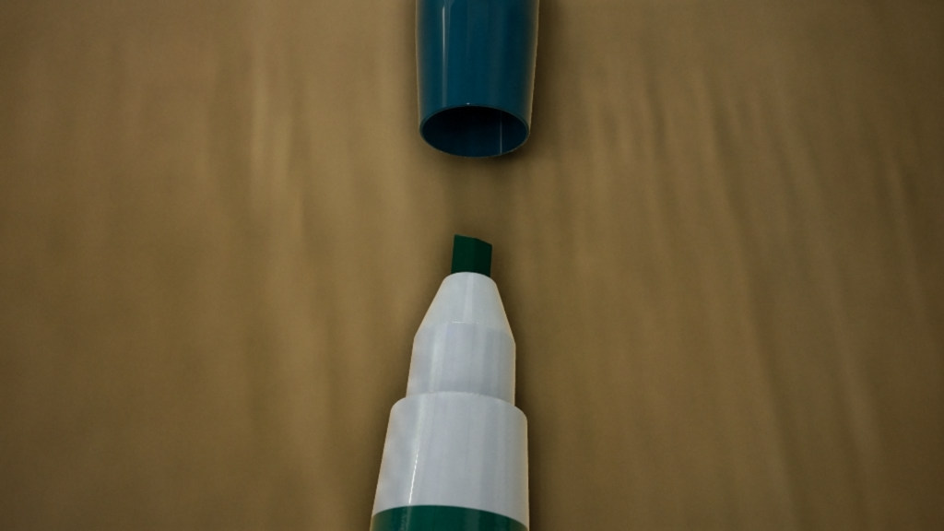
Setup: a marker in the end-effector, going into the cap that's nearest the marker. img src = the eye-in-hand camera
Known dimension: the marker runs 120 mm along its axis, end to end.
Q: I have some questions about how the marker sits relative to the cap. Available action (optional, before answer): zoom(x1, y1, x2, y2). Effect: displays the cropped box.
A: zoom(200, 10, 620, 430)
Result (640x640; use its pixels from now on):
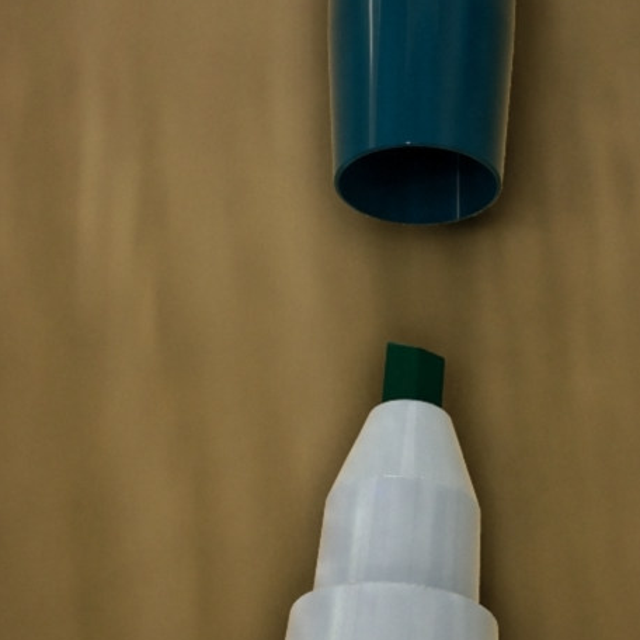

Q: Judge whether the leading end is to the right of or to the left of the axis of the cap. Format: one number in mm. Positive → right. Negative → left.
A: -0.3

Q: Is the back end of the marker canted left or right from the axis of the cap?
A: Left

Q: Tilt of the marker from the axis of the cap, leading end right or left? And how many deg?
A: 3° right

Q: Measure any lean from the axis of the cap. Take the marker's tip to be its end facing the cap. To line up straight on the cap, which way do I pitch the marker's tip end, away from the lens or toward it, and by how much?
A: Toward the lens, 6°

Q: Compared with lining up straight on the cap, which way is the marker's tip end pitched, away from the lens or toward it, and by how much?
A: Away from the lens, 6°

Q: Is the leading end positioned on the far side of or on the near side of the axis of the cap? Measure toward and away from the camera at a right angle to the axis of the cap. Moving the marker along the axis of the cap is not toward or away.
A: Far side

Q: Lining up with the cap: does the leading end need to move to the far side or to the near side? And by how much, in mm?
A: 5.0 mm to the near side

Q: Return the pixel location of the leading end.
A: [410, 340]

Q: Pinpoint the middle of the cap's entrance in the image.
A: [417, 186]

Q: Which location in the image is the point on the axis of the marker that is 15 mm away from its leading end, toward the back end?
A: [396, 507]

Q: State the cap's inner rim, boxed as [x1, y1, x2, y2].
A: [339, 146, 496, 223]

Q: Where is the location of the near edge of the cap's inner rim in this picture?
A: [418, 146]

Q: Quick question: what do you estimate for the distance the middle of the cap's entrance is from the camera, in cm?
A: 13.9 cm

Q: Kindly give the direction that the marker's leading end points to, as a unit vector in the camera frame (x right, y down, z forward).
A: [0.07, -0.88, 0.47]

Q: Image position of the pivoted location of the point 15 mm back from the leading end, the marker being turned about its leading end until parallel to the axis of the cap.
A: [406, 514]

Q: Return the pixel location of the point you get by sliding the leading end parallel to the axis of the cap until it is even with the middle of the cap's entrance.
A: [413, 215]
